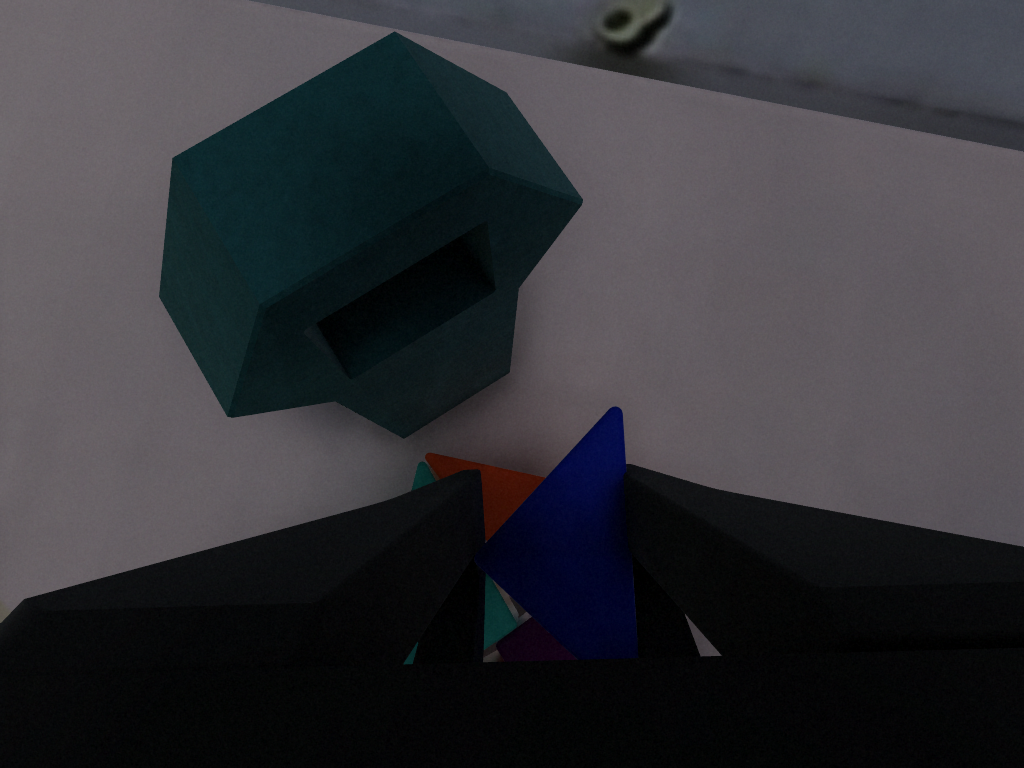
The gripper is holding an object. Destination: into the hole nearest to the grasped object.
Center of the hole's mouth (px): (411, 308)
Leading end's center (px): (544, 490)
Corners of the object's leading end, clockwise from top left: (614, 402), (600, 438), (486, 563), (470, 558)
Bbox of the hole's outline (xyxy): [302, 219, 495, 380]
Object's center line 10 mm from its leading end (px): (595, 538)
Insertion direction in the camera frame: [-0.54, -0.82, 0.19]
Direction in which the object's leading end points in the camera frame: [-0.73, -0.66, 0.19]
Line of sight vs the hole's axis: 70.8°
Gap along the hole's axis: 34 mm
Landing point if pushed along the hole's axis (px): (424, 305)
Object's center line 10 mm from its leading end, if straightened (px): (582, 549)
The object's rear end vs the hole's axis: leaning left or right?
Right
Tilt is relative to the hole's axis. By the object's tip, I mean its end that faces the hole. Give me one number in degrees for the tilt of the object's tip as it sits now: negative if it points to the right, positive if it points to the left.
+14.5°
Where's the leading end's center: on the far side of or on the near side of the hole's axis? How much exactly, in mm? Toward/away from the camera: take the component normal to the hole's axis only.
2 mm to the far side
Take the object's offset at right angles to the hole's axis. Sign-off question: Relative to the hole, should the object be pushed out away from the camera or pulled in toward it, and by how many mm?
In toward the camera, 2 mm
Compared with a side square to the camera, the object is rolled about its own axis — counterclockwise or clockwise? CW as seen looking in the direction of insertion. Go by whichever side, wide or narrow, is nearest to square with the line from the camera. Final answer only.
Clockwise
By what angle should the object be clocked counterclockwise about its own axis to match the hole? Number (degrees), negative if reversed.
0.0
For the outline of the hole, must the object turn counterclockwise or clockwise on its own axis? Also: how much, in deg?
0.0°
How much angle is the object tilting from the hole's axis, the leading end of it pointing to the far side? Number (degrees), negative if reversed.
1.3
